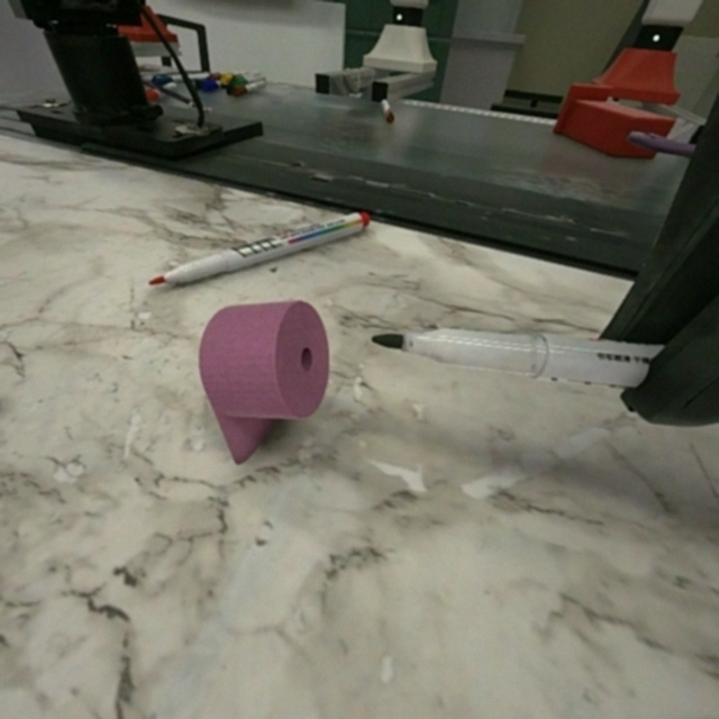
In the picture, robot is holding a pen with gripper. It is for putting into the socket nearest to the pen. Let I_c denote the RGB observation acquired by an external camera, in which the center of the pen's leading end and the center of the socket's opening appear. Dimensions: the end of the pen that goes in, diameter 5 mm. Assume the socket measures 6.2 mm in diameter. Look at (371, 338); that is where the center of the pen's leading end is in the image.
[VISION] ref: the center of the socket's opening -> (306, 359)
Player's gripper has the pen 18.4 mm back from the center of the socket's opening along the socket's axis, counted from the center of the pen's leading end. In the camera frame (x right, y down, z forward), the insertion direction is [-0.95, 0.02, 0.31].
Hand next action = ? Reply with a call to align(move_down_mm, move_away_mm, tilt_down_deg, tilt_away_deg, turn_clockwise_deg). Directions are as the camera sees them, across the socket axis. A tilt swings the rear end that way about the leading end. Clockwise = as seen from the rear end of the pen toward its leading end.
align(4.5, 4.8, -8, -17, 0)
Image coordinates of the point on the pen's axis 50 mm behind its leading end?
(596, 362)
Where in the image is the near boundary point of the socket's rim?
(301, 360)
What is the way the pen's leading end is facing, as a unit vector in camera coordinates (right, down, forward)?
[-0.99, -0.11, 0.01]
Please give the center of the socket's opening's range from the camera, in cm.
8.5 cm
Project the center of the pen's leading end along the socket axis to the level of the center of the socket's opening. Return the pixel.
(297, 341)
